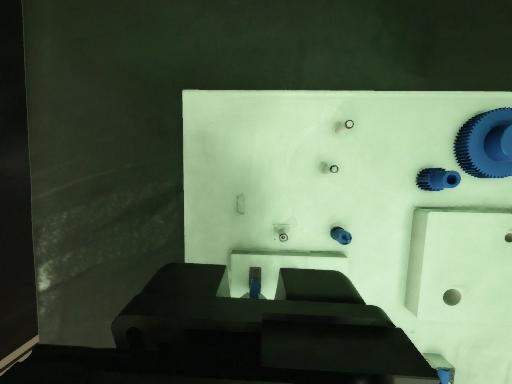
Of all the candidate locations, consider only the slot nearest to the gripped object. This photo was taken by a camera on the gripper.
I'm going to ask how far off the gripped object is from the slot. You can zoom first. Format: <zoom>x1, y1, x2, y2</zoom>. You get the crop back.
<zoom>190, 240, 290, 340</zoom>
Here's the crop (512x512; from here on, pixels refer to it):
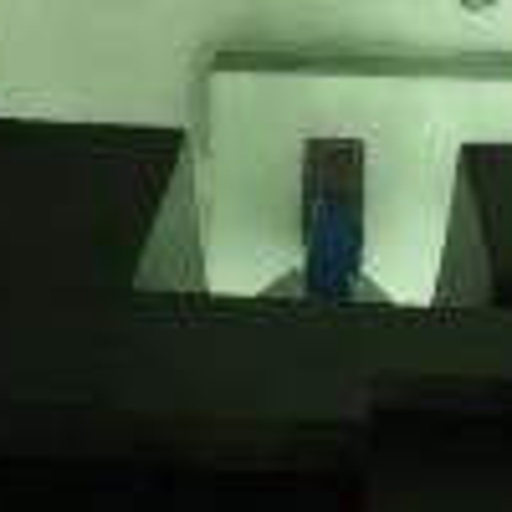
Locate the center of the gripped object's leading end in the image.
(329, 235)
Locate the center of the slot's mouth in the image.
(333, 195)
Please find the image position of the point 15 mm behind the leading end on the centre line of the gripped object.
(326, 295)
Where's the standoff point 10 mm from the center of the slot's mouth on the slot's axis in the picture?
(331, 230)
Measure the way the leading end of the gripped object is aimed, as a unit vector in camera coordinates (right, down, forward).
[0.02, -0.09, 1.00]
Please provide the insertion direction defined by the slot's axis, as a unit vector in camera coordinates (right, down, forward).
[0.03, -0.07, 1.00]
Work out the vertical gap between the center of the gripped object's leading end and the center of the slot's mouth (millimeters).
3.9 mm
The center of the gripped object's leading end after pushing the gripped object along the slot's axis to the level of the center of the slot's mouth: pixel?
(330, 222)
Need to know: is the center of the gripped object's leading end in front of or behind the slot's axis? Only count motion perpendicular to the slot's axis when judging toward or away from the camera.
behind
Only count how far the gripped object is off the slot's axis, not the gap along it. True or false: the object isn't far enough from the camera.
False
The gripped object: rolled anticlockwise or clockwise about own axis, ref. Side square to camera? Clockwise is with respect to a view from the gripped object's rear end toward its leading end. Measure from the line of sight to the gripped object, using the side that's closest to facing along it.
clockwise
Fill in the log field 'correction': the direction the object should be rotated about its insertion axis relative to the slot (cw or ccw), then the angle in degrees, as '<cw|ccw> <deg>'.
ccw 9.2
